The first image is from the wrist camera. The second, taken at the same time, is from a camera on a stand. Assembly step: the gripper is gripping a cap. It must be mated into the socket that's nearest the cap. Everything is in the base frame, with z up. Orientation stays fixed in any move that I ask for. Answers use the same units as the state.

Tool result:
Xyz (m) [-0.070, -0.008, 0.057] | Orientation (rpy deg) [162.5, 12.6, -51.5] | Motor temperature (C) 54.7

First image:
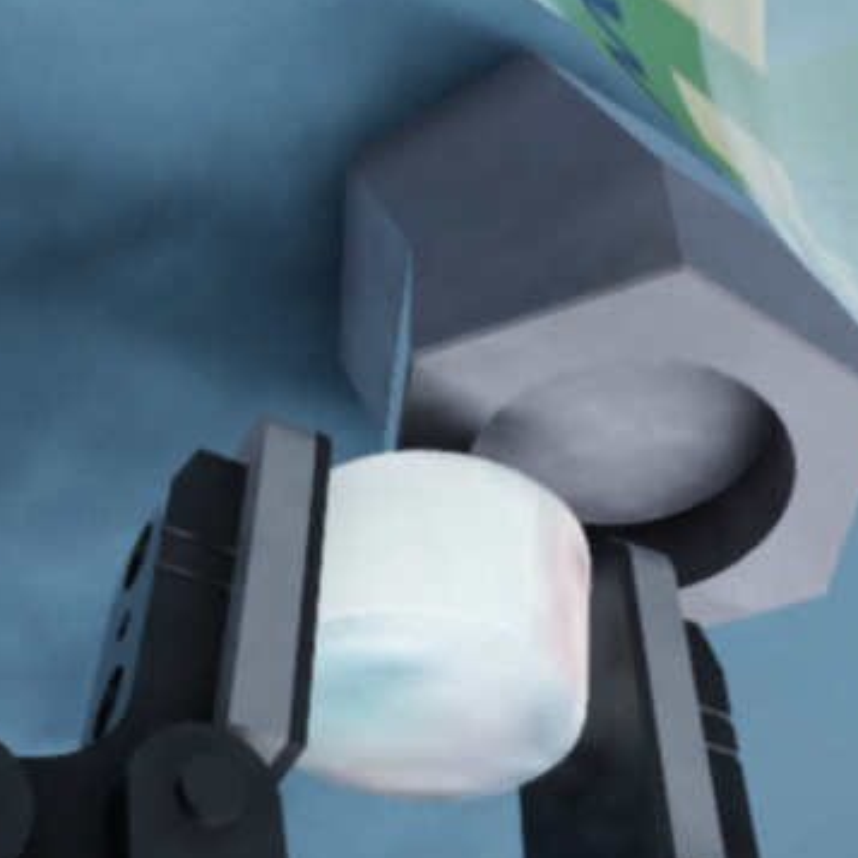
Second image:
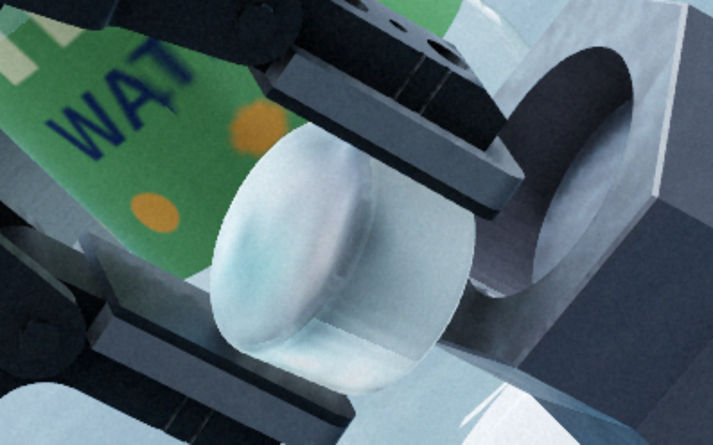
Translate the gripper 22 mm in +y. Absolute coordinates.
[-0.070, 0.014, 0.057]
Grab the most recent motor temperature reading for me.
54.7 C
